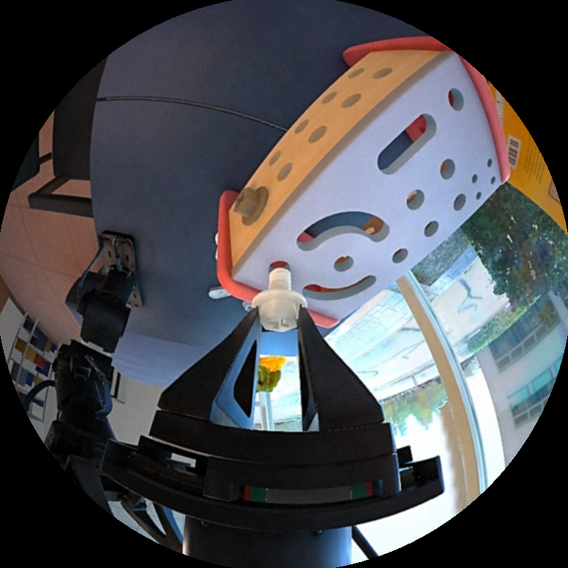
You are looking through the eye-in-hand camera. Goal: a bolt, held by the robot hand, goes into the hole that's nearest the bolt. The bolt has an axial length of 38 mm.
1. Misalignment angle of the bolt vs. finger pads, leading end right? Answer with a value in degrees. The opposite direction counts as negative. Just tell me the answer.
0
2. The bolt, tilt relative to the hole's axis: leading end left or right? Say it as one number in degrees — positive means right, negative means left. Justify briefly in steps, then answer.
Leading end at (280, 272)
30 mm back along its center line: (279, 311)
If it were straight, that would be at (286, 309)
The difference has a component of 6.5 px left
At about 1.72 px/mm, that's 6.5 / 1.72 = 3.8 mm
Its rear end leans asin(3.8 / 30) = 7° that way, so its leading end points right
Answer: 7
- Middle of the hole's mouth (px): (279, 269)
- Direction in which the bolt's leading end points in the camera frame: [0.01, -0.79, 0.61]
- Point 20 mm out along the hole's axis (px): (282, 291)
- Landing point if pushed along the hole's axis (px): (280, 268)
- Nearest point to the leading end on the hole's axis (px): (279, 273)
